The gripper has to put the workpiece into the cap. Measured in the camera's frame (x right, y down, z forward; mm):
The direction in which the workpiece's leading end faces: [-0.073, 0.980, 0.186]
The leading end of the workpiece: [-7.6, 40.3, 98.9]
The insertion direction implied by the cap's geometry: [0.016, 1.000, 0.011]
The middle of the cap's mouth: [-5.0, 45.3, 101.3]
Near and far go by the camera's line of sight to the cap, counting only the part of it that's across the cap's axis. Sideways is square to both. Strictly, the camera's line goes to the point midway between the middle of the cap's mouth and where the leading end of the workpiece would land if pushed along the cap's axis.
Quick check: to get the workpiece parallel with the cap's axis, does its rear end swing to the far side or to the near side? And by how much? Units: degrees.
far side, 10°

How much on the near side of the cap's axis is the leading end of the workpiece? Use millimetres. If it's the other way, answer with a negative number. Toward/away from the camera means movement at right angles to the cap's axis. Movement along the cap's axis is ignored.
+2.1

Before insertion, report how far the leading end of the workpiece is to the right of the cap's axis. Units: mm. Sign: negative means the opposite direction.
-2.6

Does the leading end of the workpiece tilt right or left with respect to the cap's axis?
left
